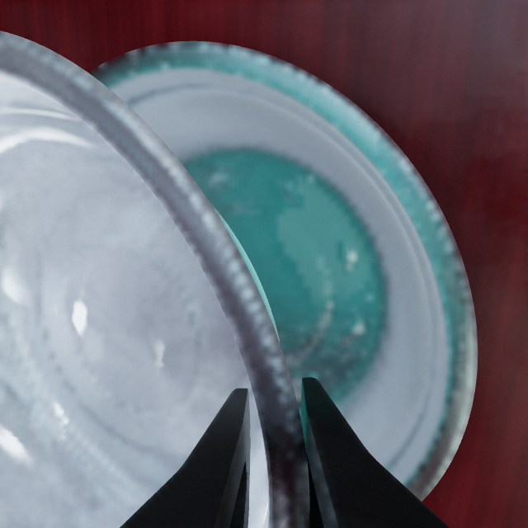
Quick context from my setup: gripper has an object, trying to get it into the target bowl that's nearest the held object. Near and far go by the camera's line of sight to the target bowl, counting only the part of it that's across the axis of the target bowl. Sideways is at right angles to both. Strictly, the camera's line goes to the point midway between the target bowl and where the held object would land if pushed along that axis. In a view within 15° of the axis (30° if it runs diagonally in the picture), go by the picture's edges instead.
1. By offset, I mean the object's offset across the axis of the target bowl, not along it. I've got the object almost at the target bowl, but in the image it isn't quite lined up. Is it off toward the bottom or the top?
top

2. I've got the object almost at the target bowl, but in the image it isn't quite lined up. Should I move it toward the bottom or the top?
bottom

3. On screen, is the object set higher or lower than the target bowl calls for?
higher

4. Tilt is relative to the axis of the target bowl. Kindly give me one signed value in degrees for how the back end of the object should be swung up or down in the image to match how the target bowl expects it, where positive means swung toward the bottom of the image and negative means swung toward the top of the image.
+3°

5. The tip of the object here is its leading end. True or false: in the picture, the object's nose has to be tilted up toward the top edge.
True

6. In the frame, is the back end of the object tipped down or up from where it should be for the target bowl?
up

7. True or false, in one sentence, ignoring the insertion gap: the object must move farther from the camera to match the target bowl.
False, it must not move farther from the camera.

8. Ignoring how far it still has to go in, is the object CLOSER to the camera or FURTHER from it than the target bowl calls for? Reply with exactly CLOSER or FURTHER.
FURTHER

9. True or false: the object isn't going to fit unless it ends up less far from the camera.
True

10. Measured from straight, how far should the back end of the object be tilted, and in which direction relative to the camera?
2°, toward the camera
